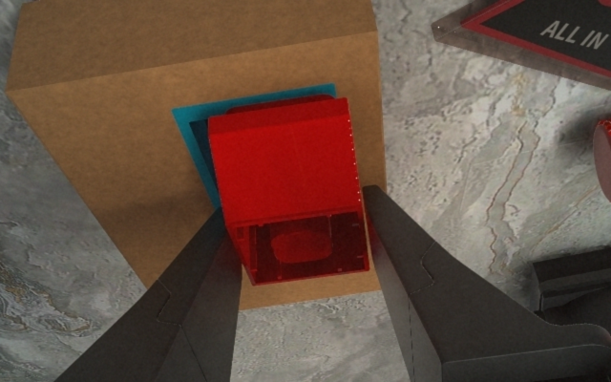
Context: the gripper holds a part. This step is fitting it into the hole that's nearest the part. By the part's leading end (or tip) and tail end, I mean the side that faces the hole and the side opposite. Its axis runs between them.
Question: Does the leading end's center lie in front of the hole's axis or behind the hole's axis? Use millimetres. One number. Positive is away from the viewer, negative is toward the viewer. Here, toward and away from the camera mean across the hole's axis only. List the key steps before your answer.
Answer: Leading end at (296, 171), hole at (278, 187)
Gap along the axis ≈ 1.2 mm
Pushed straight in, it lands at (295, 167)
Its miss has a component of 18.0 px toward the viewer
Scale that way ≈ 2.14 px/mm
Offset = 18.0 / 2.14 = 8.4 mm
So: -8.4

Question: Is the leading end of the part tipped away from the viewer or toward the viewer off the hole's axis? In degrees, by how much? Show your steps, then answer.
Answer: Leading end at (296, 171)
20 mm back along its center line: (301, 236)
If it were straight, that would be at (303, 235)
The difference has a component of 0.2 px away from the viewer
At about 2.05 px/mm, that's 0.2 / 2.05 = 0.1 mm
Its tail end leans asin(0.1 / 20) = 0° that way
So: 0°

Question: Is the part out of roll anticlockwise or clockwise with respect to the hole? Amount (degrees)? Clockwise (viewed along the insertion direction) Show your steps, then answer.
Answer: Across its leading end, its midline runs from (246, 178) to (345, 164)
Matched to the hole, that would run from (246, 178) to (345, 164)
So it's rolled about 0°
So: 0°

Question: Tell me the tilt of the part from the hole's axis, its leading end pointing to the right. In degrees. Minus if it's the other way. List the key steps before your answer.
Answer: Leading end at (296, 171)
20 mm back along its center line: (301, 236)
If it were straight, that would be at (303, 235)
The difference has a component of 1.6 px to the left
At about 4.01 px/mm, that's 1.6 / 4.01 = 0.4 mm
Its tail end leans asin(0.4 / 20) = 1° that way, so its leading end points to the right
So: 1

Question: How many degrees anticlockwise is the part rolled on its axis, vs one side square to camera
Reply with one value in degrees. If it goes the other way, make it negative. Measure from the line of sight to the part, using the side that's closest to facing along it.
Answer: 5

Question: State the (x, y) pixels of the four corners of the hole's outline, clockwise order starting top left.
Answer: (188, 122), (325, 100), (346, 237), (243, 252)

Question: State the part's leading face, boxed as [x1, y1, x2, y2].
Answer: [221, 90, 354, 232]

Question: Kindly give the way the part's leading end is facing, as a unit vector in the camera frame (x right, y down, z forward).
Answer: [-0.08, -0.83, 0.56]

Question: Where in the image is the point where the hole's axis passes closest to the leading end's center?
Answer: (278, 191)
